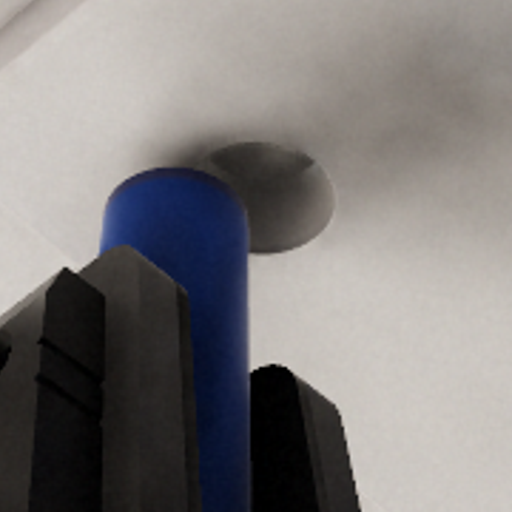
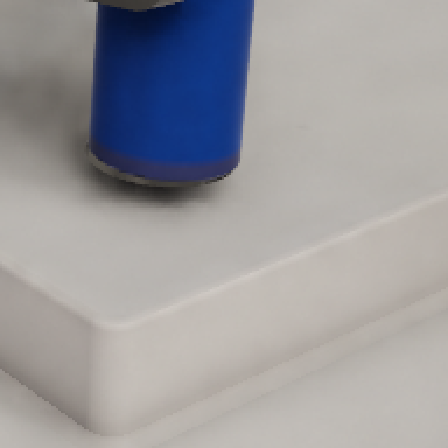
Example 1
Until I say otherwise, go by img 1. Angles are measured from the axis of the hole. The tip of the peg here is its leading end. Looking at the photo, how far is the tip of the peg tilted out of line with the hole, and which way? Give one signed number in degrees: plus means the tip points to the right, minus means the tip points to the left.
-2.6°

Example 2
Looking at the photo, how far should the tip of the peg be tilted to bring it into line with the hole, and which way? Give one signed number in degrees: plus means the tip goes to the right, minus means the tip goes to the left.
2.6°

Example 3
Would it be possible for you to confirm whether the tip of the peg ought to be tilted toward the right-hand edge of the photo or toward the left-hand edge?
It ought to be tilted toward the right-hand edge.

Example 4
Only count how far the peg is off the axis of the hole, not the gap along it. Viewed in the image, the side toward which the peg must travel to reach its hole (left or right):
Right
